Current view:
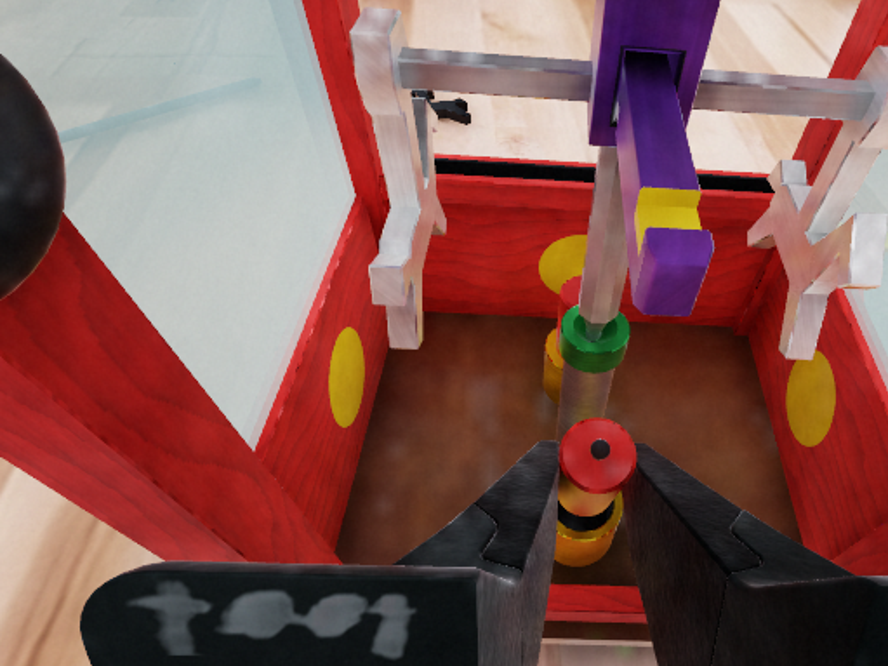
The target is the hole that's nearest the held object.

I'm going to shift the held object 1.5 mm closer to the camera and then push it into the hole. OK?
Not yet. Swing the held object's back end 15° farther from the camera, pivoting on its bottom. Then make that move, and guide it straight in.
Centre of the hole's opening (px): (581, 500)
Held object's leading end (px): (584, 486)
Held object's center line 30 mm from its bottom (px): (597, 456)
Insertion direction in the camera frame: [-0.06, 0.60, 0.80]
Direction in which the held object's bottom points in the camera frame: [-0.03, 0.37, 0.93]
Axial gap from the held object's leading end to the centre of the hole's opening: 4.3 mm
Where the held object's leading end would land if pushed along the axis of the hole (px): (583, 494)
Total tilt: 16°
